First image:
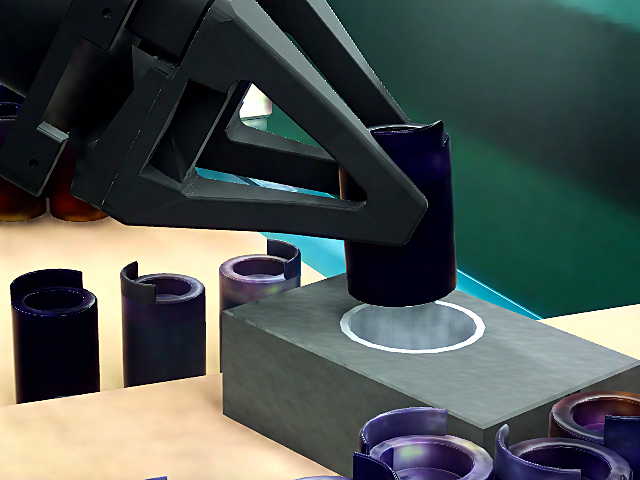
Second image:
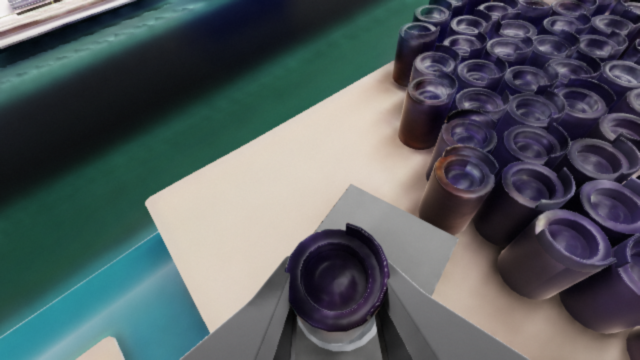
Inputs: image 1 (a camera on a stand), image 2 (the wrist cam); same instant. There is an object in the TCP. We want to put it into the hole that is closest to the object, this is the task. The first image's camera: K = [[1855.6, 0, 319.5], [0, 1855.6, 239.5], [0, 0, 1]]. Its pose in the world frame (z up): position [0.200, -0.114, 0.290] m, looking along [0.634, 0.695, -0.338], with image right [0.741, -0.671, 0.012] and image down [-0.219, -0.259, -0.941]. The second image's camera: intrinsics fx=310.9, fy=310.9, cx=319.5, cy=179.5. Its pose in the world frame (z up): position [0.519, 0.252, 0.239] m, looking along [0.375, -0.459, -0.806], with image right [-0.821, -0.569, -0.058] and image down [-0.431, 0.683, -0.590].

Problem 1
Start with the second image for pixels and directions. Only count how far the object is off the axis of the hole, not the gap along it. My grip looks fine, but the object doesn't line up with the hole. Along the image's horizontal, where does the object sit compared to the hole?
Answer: To the left of it.
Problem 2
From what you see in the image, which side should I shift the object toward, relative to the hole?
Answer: The right
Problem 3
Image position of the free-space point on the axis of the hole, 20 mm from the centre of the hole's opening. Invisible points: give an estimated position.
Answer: (338, 286)
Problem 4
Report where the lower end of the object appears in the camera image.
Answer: (333, 302)
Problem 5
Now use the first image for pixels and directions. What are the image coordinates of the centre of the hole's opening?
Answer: (412, 324)
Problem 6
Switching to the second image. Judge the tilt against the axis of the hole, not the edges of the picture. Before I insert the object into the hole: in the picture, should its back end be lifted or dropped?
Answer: Lifted
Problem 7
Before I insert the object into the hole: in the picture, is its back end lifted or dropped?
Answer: Dropped
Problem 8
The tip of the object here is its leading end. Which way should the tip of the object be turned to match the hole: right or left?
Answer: Right
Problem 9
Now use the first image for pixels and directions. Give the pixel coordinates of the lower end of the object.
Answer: (402, 287)
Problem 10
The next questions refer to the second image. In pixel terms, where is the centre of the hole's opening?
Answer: (339, 300)
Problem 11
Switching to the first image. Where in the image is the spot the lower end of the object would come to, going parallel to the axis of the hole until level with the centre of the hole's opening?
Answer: (401, 320)
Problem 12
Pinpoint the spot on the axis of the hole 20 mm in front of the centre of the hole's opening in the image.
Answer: (414, 257)
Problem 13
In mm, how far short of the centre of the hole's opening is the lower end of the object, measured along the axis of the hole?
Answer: 10 mm
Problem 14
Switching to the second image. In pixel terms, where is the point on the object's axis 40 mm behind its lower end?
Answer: (334, 278)
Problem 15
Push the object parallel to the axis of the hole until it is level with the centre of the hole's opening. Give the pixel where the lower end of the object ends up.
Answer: (334, 308)
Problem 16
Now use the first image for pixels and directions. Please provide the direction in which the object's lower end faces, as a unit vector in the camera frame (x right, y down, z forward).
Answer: [0.07, 0.94, 0.35]
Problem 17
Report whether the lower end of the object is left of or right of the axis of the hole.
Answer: Left
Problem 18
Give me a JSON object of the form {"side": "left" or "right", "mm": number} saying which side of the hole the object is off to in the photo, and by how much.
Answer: {"side": "left", "mm": 3}
